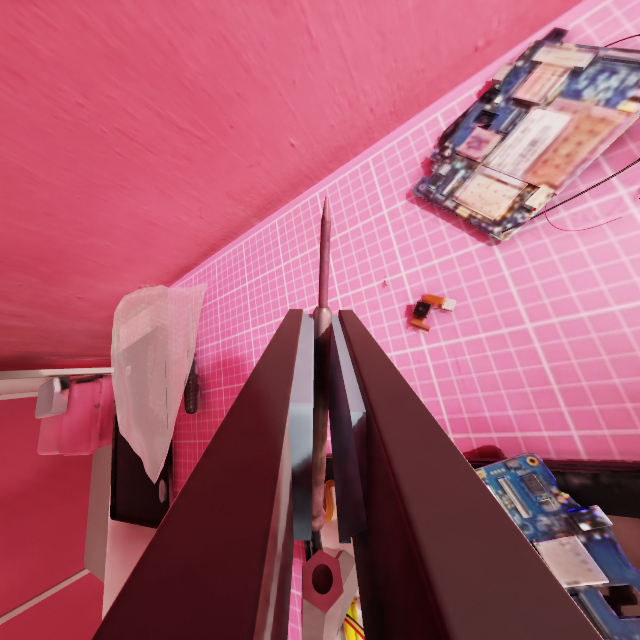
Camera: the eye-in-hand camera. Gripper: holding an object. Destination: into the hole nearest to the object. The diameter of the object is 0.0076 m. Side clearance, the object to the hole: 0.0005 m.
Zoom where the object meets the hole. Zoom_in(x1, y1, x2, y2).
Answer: zoom_in(210, 460, 380, 630)
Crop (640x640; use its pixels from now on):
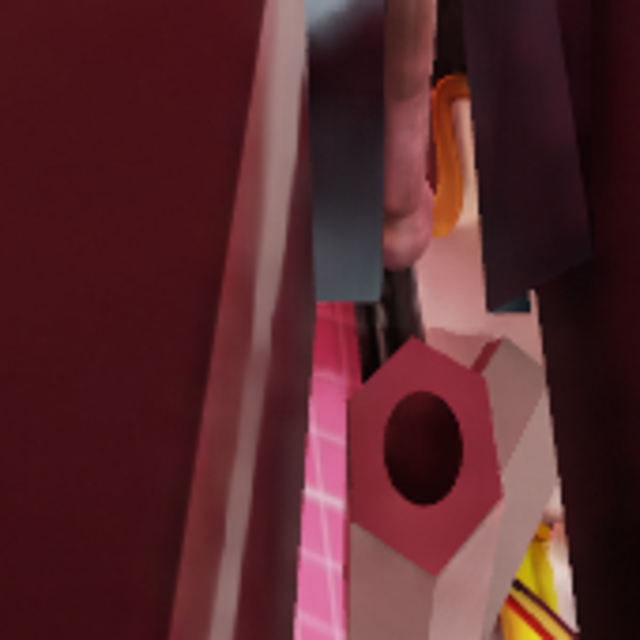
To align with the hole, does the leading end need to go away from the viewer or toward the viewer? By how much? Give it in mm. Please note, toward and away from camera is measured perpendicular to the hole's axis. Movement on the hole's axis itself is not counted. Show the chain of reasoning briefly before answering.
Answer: Leading end at [394, 228], hole at [423, 446]
Gap along the axis ≈ 28.9 mm
Pushed straight in, it lands at [386, 380]
Its miss has a component of 60.1 px away from the viewer
Scale that way ≈ 12.76 px/mm
Offset = 60.1 / 12.76 = 4.7 mm
Answer: 4.7 mm toward
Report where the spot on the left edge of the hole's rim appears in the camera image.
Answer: [383, 440]
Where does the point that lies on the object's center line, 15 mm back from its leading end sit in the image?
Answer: [398, 120]
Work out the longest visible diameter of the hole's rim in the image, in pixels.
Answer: 115
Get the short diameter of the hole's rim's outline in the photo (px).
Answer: 80
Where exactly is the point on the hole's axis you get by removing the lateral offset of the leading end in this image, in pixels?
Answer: [437, 294]
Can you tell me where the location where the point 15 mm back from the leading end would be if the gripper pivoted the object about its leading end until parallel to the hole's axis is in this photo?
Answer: [400, 133]
